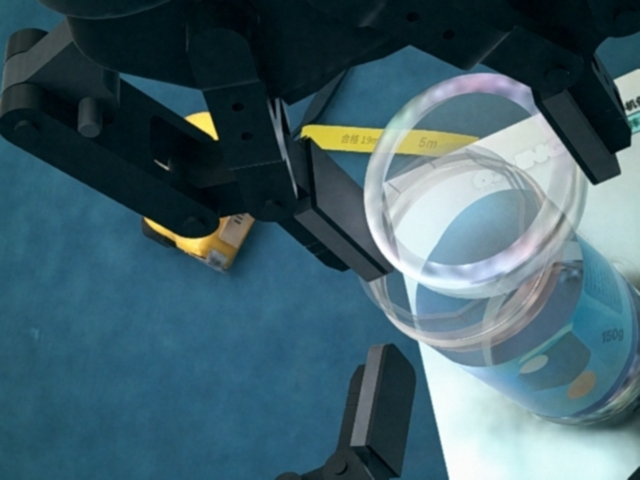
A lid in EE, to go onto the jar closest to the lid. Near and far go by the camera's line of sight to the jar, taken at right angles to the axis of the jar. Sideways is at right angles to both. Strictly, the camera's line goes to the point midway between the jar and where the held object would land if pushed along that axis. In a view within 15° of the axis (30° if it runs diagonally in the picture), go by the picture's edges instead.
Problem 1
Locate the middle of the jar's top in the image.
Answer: x=438, y=230

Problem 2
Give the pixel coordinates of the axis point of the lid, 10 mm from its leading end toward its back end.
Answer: x=465, y=179

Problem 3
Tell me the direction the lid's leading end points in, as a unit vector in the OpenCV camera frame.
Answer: [0.48, 0.26, 0.84]

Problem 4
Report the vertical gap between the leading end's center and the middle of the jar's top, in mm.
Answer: 13.4

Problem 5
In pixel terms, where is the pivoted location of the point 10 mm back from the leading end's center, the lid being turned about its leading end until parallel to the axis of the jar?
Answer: x=464, y=175

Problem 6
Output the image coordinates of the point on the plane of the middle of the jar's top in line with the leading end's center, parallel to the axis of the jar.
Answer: x=501, y=210

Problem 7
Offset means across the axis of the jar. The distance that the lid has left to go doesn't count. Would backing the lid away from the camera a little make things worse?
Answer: No

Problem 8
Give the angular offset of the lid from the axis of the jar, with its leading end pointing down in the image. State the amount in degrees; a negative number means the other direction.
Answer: -2.4

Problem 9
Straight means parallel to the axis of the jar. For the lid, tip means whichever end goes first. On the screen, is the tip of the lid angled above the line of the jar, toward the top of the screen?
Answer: Yes

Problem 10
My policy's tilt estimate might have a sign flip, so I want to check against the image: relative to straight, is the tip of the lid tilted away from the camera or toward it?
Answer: The tip is tilted away from the camera.

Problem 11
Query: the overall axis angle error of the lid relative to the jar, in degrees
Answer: 5.5
